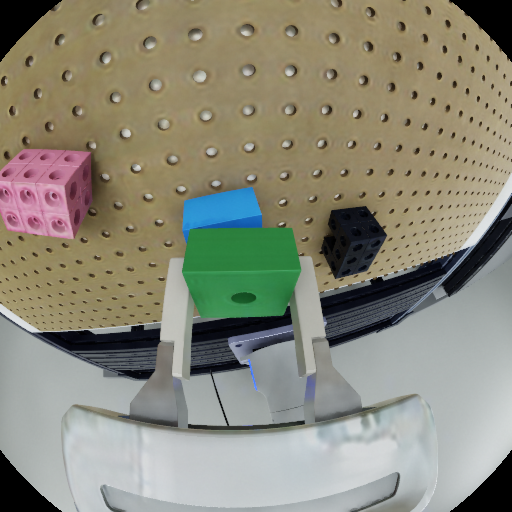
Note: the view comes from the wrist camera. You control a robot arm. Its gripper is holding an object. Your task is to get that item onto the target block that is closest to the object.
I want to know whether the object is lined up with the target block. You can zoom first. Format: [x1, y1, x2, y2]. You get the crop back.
[130, 140, 340, 350]
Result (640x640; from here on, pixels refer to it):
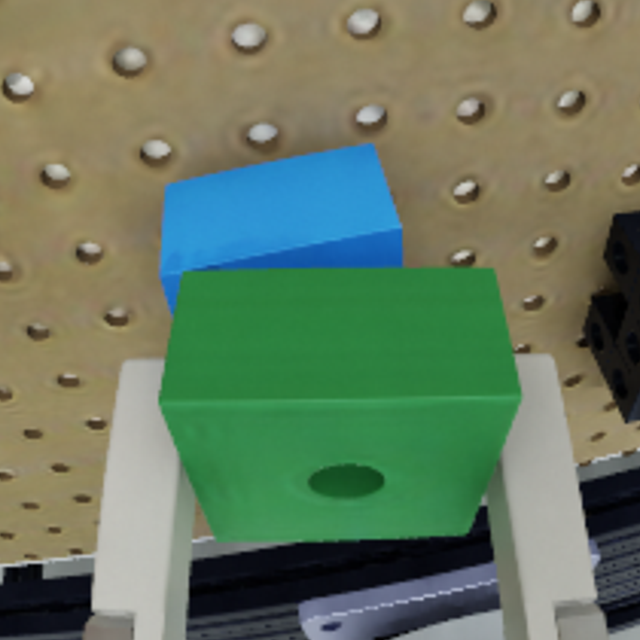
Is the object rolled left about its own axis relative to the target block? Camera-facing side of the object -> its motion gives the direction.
No
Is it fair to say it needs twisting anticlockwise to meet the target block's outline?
Yes
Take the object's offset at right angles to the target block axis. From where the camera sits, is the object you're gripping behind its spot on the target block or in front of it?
In front
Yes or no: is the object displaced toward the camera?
Yes
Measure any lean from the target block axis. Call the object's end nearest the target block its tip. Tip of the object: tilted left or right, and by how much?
Right by 8.1°
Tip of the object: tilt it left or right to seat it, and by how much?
Left by 8.1°
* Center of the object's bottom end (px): (338, 362)
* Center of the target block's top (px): (292, 348)
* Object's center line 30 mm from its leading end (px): (341, 481)
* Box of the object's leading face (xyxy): [180, 266, 494, 433]
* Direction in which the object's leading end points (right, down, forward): [-0.05, -0.79, 0.61]
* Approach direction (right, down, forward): [-0.20, -0.77, 0.61]
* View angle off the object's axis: 52.7°
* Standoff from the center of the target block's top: 8.5 mm
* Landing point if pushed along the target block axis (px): (333, 334)
